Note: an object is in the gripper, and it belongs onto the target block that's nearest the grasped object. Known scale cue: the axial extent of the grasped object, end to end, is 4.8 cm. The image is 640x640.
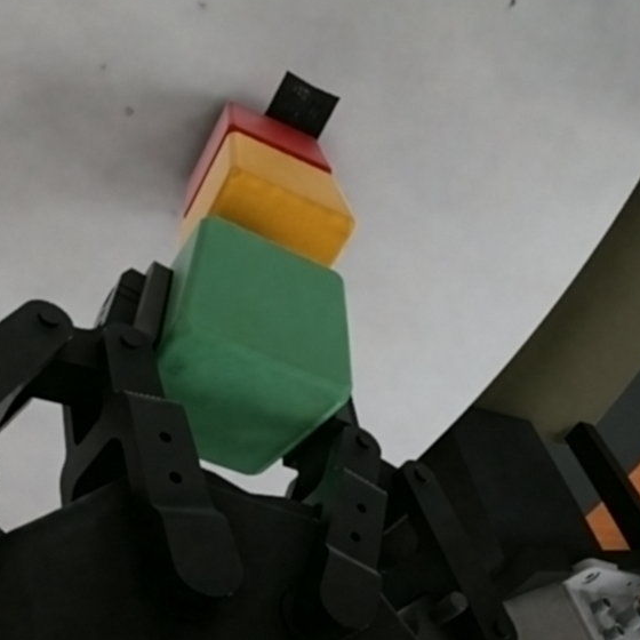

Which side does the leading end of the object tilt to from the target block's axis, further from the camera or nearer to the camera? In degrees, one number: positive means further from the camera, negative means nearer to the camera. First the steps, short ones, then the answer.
If it were straight, the object would be seen about 32° from end-on
It's seen about 42° from end-on
Its tail end leans 42 - 32 = 10° further from the camera, so its leading end points nearer to the camera
Answer: -10
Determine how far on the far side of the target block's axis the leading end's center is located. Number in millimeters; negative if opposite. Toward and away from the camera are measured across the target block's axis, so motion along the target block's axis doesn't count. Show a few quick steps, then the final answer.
Leading end at [239, 294], target block at [264, 255]
Gap along the axis ≈ 18.3 mm
Pushed straight on, it lands at [238, 266]
Its miss has a component of 7.8 px further from the camera
Scale that way ≈ 2.57 px/mm
Offset = 7.8 / 2.57 = 3.0 mm
Answer: 3.0
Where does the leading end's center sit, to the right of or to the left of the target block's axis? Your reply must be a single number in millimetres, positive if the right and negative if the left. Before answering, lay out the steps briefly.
Leading end at [239, 294], target block at [264, 255]
Gap along the axis ≈ 18.3 mm
Pushed straight on, it lands at [238, 266]
Its miss has a component of 27.0 px to the left
Scale that way ≈ 2.97 px/mm
Offset = 27.0 / 2.97 = 9.1 mm
Answer: -9.1
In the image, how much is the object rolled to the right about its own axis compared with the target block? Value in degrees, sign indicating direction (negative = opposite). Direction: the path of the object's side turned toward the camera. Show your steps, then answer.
Across its leading end, its midline runs from [171, 262] to [304, 321]
Matched to the target block, that would run from [170, 264] to [305, 320]
So it's rolled about 2° to the right
Answer: 2
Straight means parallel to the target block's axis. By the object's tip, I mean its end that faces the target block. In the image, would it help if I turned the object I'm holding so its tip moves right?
No
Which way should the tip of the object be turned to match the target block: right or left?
Left
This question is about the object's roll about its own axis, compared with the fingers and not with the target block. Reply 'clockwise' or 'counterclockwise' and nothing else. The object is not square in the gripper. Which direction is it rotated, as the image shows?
counterclockwise
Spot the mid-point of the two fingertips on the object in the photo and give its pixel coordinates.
[228, 336]
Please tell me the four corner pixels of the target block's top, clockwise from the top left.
[233, 168], [359, 224], [291, 331], [171, 283]
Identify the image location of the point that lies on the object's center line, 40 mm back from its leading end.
[225, 392]
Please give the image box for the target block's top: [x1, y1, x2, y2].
[171, 168, 359, 331]
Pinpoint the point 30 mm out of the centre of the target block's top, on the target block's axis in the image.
[270, 303]
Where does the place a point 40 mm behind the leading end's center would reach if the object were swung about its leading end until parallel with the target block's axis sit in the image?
[242, 374]
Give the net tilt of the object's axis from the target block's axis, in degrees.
12°
